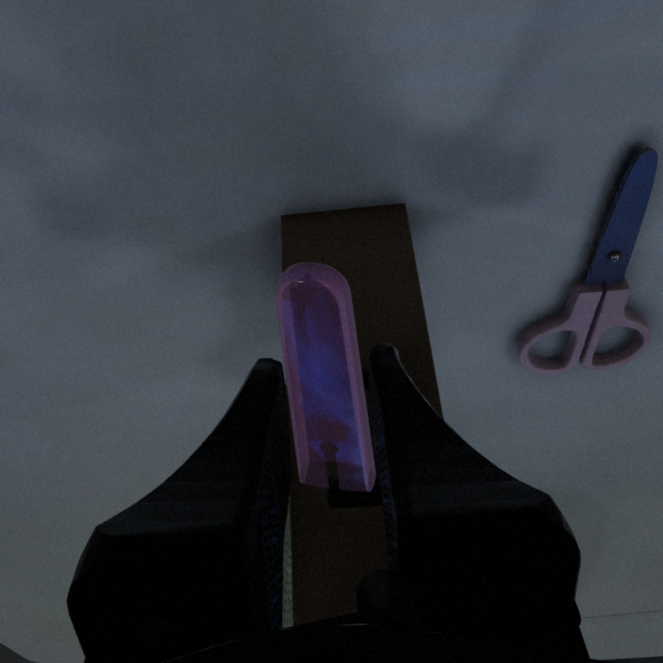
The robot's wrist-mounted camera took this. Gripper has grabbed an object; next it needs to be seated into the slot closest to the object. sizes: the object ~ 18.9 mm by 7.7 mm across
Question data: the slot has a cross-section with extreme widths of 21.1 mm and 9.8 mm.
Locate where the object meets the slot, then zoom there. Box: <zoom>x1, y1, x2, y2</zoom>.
<zoom>220, 280, 540, 600</zoom>
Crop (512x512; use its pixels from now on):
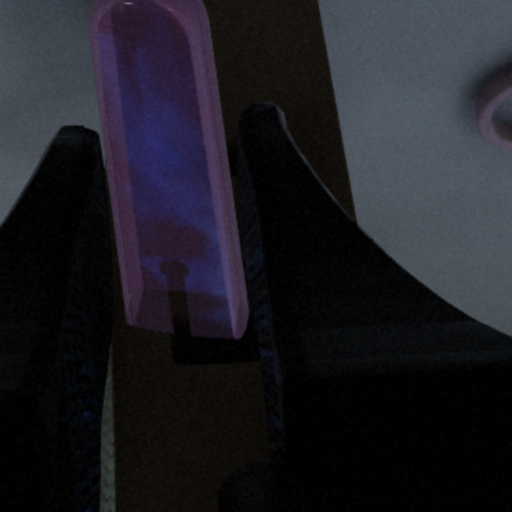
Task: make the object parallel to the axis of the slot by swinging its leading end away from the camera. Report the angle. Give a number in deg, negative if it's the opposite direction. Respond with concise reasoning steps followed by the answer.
If it were straight, the object would be seen about 27° from end-on
It's seen about 33° from end-on
Its rear end leans 33 - 27 = 6° further from the camera, so its leading end points nearer to the camera
Answer: 6
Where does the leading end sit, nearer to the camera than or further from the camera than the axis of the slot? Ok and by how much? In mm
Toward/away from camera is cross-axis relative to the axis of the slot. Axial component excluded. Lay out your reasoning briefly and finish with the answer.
Leading end at [187, 313], slot at [237, 333]
Gap along the axis ≈ 2.5 mm
Pushed straight in, it lands at [188, 320]
Its miss has a component of 17.9 px further from the camera
Scale that way ≈ 5.86 px/mm
Offset = 17.9 / 5.86 = 3.1 mm
Answer: further, 3.1 mm
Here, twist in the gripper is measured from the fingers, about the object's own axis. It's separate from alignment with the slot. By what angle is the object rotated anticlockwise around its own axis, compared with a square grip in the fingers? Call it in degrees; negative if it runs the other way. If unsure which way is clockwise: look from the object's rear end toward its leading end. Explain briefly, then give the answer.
Across its leading end, its midline runs from [128, 306] to [247, 321]
Square in the fingers, that would run from [127, 318] to [248, 308]
So it's rolled about 13° clockwise
Answer: -13
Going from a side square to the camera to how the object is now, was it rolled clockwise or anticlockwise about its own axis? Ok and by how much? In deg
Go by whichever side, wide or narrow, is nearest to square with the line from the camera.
clockwise, 17 deg
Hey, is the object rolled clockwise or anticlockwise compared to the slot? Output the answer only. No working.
clockwise
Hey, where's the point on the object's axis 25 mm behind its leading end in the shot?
[174, 215]
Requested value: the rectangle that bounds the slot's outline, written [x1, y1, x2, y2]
[169, 302, 305, 364]
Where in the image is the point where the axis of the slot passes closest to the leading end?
[236, 325]
